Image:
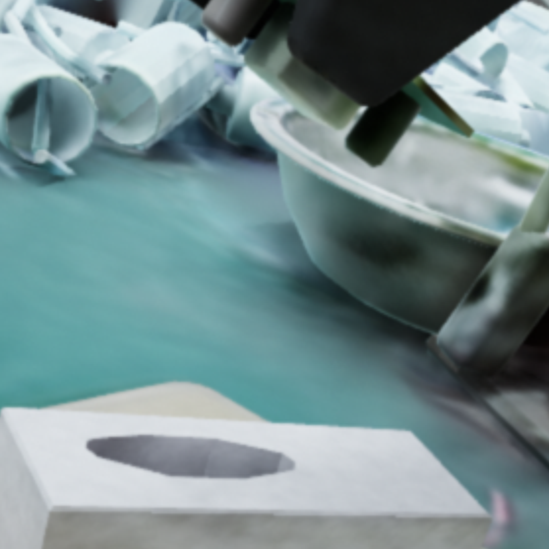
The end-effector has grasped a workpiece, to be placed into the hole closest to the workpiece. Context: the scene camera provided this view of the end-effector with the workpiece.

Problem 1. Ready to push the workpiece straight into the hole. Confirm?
Not yet. Tilt the workpiece's rear end 19° to the left and 20° nearer to the camera, pivoting on its leading end. Shift the workpiece 0.6 cm further from the camera. Then push it straight in.

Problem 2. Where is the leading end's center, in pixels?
[291, 102]

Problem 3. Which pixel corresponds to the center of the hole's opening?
[195, 456]

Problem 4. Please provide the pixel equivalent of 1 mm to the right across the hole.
7.2

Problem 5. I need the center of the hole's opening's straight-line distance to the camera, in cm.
19.4 cm

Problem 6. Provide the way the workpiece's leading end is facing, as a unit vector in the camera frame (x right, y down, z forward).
[-0.55, 0.83, -0.02]

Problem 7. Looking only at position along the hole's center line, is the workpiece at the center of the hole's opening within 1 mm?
No

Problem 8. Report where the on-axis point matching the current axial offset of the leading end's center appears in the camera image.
[291, 92]

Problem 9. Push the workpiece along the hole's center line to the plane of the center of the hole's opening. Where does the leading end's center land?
[193, 475]
